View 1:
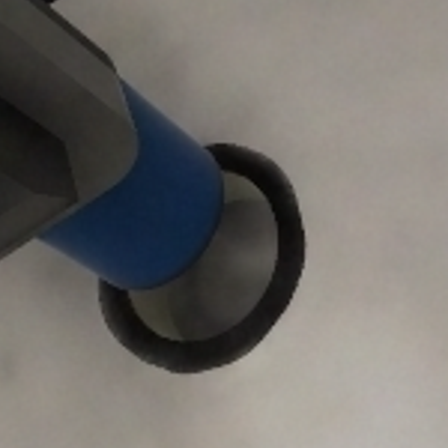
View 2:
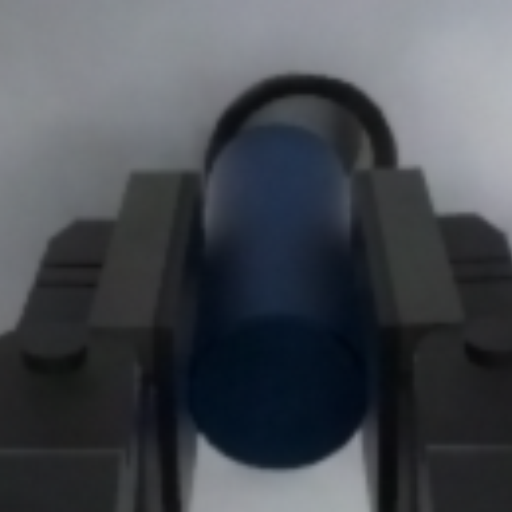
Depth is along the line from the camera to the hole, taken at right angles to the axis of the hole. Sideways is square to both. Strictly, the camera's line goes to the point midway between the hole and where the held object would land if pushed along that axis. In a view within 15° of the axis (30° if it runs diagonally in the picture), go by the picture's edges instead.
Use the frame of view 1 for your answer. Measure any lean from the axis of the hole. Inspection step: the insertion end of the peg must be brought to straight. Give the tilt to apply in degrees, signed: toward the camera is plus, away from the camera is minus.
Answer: -5.7°
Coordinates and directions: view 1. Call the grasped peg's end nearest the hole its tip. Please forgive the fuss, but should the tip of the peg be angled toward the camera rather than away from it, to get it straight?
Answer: No
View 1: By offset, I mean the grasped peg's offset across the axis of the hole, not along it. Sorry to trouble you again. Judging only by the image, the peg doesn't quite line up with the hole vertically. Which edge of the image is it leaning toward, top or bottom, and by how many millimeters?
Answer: Top, 1.0 mm
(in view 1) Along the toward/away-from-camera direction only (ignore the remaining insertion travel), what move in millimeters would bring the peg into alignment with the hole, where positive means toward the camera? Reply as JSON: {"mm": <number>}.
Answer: {"mm": 3.1}
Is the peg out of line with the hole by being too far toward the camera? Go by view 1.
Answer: No
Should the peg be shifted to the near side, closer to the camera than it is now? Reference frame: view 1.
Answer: Yes
